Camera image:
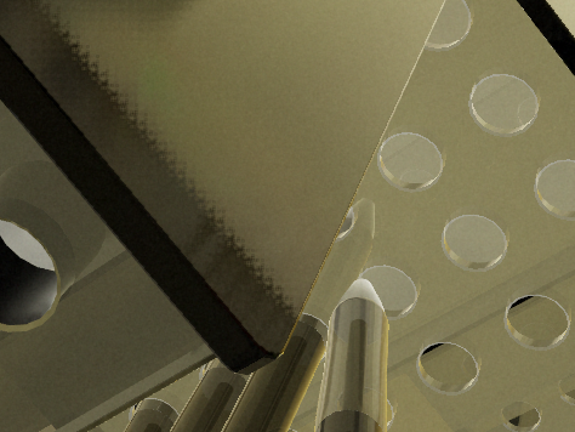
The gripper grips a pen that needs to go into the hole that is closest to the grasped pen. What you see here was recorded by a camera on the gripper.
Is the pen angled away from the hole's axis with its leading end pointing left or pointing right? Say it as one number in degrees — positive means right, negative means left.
-8

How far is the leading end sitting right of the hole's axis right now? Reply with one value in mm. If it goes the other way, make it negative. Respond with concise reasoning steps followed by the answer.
Leading end at (362, 285), hole at (386, 292)
Gap along the axis ≈ 2.3 mm
Pushed straight in, it lands at (364, 279)
Its miss has a component of 24.8 px left
Scale that way ≈ 5.38 px/mm
Offset = 24.8 / 5.38 = 4.6 mm
=> -4.6

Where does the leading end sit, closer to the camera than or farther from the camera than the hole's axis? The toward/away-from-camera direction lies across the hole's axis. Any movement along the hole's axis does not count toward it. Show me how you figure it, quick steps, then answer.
Leading end at (362, 285), hole at (386, 292)
Gap along the axis ≈ 2.3 mm
Pushed straight in, it lands at (364, 279)
Its miss has a component of 3.7 px closer to the camera
Scale that way ≈ 4.51 px/mm
Offset = 3.7 / 4.51 = 0.8 mm
=> closer

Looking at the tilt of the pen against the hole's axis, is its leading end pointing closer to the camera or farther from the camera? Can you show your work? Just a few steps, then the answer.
Leading end at (362, 285)
30 mm back along its center line: (356, 361)
If it were straight, that would be at (324, 373)
The difference has a component of 21.5 px closer to the camera
At about 4.88 px/mm, that's 21.5 / 4.88 = 4.4 mm
Its tail end leans asin(4.4 / 30) = 8° that way, so its leading end points farther from the camera
=> farther
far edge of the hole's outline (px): (376, 315)
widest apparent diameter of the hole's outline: 58 px
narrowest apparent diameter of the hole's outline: 49 px
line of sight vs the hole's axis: 32 degrees
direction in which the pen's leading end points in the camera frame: [0.13, -0.31, 0.94]
